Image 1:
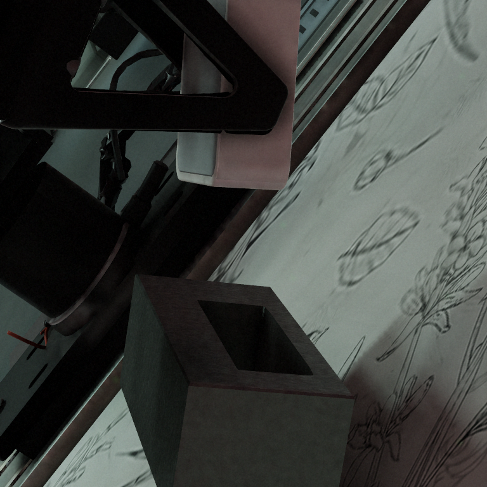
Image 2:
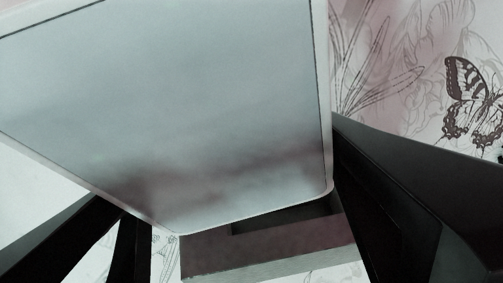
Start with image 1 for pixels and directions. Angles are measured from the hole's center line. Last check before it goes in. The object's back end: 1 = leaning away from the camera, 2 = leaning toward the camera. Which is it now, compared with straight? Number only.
1

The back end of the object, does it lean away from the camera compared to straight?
Yes

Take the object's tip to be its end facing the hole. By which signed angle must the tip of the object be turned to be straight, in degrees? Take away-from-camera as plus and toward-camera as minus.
+10°

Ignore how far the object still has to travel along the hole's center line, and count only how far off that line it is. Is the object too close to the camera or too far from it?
Too far

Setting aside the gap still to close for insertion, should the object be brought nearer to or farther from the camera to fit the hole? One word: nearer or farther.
nearer

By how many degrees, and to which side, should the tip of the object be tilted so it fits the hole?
6° to the left

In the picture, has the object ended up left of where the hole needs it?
Yes

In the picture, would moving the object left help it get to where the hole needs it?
No
